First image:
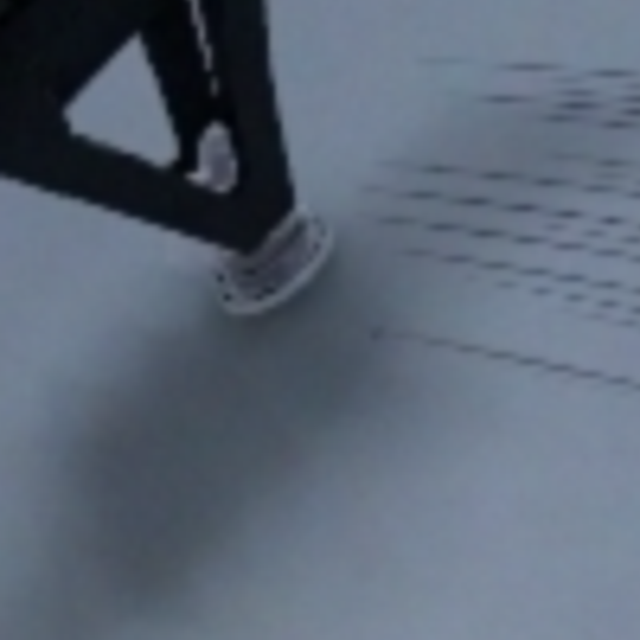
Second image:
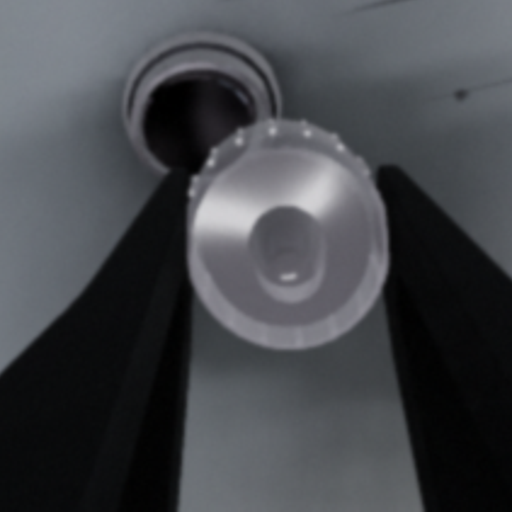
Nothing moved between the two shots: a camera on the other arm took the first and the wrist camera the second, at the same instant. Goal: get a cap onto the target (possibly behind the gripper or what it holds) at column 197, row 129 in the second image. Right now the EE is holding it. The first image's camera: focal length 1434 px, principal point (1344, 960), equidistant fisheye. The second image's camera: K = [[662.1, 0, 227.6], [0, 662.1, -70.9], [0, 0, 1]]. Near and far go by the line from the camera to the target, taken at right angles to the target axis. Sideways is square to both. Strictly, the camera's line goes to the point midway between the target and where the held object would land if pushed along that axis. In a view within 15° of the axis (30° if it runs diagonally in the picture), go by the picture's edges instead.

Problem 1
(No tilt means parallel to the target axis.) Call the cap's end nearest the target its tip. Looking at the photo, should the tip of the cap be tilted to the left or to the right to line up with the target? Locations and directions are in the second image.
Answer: To the left.
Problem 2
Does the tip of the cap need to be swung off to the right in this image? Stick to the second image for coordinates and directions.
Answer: No.
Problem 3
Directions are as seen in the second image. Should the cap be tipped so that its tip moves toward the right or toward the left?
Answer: Its tip should move toward the left.
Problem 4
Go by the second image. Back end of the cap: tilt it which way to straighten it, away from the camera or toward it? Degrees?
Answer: Away from the camera, 21.1°
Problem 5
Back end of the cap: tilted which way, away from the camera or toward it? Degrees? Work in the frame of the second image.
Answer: Toward the camera, 21.1°
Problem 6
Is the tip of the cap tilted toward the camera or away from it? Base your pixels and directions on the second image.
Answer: away
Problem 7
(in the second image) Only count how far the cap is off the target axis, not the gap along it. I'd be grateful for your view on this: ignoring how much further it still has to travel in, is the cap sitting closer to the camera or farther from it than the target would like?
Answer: farther
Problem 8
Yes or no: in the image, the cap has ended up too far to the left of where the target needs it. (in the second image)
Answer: No
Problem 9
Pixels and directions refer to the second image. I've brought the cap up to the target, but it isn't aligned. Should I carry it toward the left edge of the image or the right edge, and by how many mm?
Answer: The left edge, 13.5 mm
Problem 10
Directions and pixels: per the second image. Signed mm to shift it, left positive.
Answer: 13.5 mm
